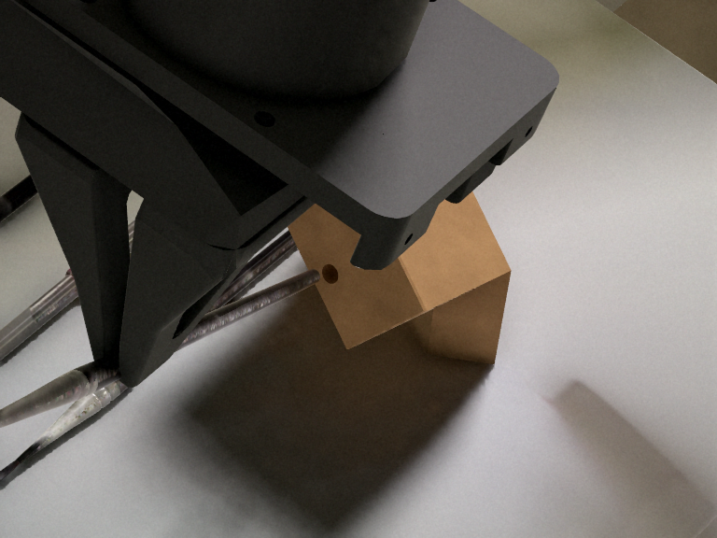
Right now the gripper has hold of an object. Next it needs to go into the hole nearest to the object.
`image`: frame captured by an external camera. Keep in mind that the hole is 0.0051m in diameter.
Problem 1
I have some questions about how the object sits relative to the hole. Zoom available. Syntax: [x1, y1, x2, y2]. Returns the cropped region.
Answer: [220, 200, 390, 370]
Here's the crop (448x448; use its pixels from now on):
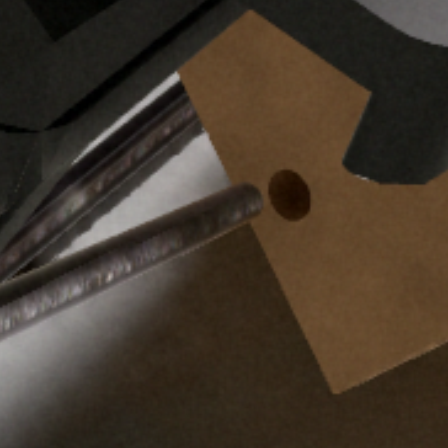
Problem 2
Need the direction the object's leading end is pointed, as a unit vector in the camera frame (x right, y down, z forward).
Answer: [0.37, -0.17, 0.91]
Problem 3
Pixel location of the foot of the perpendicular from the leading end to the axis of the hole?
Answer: (242, 215)
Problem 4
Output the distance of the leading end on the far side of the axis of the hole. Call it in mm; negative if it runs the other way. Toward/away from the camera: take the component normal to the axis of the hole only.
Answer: -2
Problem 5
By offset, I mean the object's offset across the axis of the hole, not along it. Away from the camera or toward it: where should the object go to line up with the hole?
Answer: Away from it
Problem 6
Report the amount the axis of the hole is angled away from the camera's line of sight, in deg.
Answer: 41.6
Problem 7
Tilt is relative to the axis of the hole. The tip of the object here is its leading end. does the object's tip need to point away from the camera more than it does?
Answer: no
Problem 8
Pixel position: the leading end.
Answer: (251, 198)
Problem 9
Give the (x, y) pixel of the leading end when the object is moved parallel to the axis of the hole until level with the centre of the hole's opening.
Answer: (298, 178)
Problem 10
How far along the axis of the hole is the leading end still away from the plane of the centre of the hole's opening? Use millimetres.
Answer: 7 mm
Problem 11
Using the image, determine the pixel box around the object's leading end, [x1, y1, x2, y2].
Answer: [234, 180, 269, 217]
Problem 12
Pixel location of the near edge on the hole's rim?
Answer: (308, 187)
